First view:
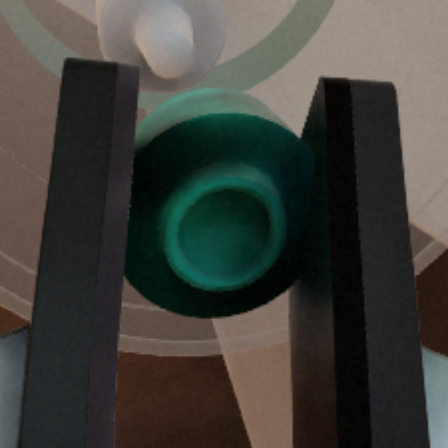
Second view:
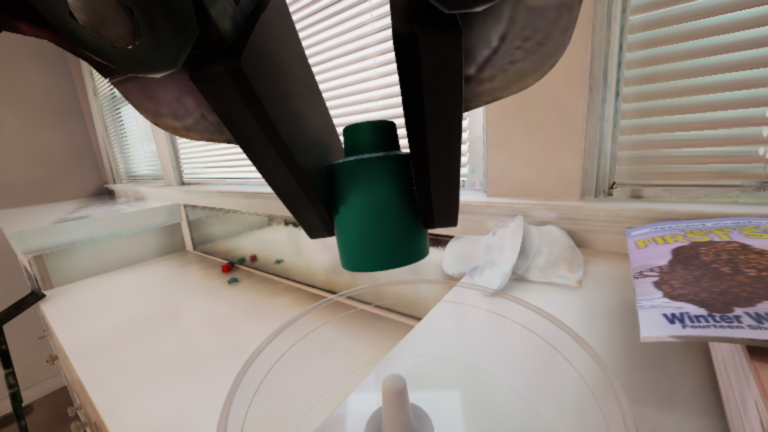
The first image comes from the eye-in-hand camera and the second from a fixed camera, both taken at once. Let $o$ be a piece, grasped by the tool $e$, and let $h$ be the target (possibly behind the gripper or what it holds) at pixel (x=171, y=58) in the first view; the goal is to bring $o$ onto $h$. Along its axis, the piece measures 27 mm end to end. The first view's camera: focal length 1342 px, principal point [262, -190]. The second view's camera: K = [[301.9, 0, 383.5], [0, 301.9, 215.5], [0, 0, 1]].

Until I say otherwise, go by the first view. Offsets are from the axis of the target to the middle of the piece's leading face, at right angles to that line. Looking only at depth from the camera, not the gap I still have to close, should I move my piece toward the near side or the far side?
Toward the near side.

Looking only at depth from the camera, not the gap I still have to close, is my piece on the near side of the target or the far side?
It's on the far side.

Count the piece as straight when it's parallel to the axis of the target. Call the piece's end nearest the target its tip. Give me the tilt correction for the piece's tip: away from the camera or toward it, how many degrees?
Toward the camera, 7°
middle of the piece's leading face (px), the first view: [205, 168]
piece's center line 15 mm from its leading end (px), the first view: [216, 202]
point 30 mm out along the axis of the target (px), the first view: [193, 127]
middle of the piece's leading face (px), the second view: [386, 260]
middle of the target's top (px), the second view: [393, 377]
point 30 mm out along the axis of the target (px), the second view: [382, 262]
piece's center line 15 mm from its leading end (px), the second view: [377, 187]
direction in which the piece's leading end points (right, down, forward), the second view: [0.12, 0.99, 0.11]
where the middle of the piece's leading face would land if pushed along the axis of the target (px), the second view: [398, 389]
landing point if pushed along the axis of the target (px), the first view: [180, 87]

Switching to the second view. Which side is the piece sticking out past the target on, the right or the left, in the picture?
right
